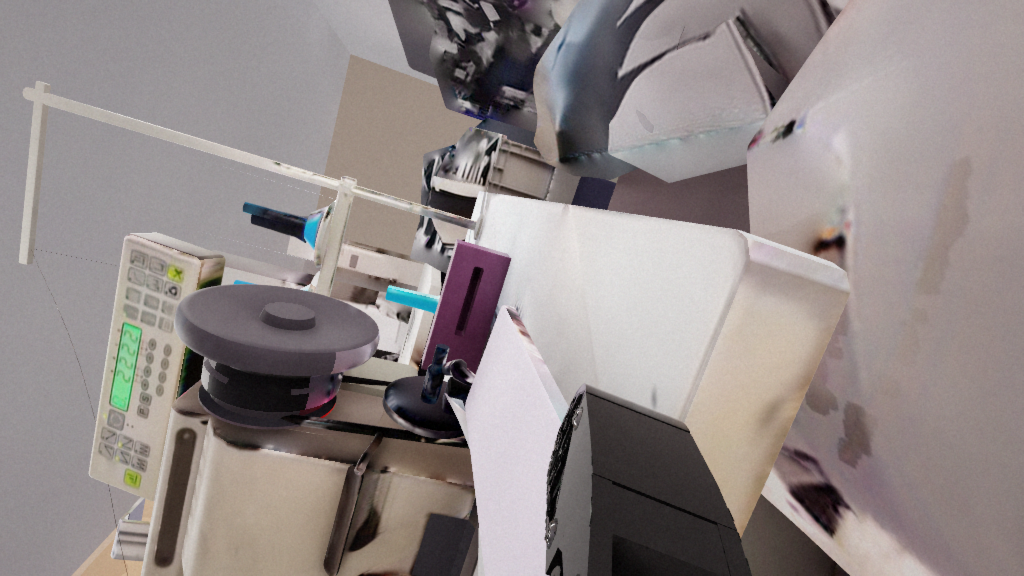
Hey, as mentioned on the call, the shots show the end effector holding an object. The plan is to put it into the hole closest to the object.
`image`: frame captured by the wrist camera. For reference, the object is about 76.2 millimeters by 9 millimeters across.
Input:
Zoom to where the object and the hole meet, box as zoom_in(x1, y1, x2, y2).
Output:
zoom_in(350, 126, 800, 576)
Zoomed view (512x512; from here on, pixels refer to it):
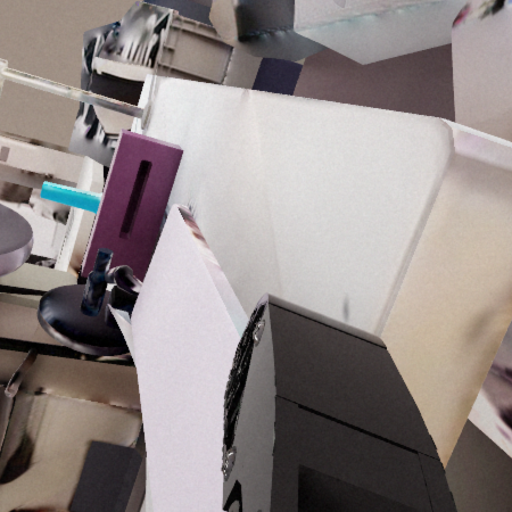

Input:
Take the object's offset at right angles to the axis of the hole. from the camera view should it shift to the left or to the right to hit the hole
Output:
to the left

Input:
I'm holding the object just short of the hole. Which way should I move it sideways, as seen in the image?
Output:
Left.

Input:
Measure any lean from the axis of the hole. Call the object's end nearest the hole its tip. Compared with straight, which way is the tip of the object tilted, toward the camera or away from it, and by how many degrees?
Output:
Toward the camera, 2°

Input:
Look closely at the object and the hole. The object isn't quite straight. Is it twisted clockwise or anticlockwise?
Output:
clockwise

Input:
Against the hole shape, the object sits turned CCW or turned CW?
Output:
CW

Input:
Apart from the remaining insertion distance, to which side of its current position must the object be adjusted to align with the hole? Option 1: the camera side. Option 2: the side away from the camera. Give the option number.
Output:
2

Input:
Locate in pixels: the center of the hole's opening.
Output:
[135, 200]

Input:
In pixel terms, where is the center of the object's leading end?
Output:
[158, 262]

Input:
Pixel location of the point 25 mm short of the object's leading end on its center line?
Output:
[163, 281]

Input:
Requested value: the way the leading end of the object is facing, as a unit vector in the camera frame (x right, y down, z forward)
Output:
[-0.17, -0.27, 0.95]

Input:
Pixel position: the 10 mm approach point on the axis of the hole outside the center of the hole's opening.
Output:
[136, 203]

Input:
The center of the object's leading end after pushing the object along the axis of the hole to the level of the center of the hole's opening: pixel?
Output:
[137, 187]

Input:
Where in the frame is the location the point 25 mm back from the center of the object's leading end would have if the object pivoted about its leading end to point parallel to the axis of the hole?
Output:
[163, 280]
